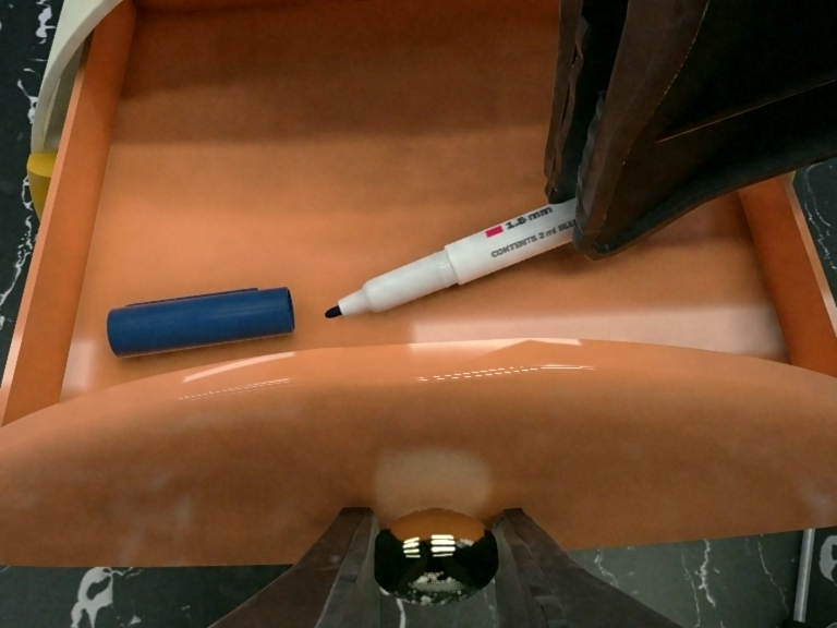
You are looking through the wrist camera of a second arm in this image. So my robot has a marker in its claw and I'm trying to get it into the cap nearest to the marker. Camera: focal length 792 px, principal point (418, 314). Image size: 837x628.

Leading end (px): (324, 316)
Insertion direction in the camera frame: [-0.99, 0.13, -0.05]
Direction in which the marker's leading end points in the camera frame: [-0.93, 0.36, 0.08]
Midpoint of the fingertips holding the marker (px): (550, 205)
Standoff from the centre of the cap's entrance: 7.3 mm
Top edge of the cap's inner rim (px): (288, 288)
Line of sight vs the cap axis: 84 degrees
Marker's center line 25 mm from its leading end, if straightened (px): (428, 302)
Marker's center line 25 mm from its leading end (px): (422, 277)

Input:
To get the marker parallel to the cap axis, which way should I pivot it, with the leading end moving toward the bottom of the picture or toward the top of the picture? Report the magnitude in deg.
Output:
14 degrees up

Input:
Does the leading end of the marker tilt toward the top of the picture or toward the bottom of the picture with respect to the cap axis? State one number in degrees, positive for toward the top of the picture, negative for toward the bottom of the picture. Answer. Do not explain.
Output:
-14
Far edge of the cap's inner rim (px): (293, 309)

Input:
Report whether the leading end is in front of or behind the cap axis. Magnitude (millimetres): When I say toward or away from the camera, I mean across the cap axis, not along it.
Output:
Can't tell exactly from this view: probably between 3.0 mm in front and 8.0 mm behind. I'd look again from closer, or from another side.

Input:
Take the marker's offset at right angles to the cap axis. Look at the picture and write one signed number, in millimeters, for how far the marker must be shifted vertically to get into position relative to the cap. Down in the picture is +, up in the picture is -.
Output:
-2.5 mm

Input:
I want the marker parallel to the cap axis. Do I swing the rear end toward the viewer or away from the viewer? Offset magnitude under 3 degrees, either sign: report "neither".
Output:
Away

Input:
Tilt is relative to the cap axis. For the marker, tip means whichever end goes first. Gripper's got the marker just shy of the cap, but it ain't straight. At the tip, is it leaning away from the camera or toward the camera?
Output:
Away
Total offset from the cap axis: 4.7 mm
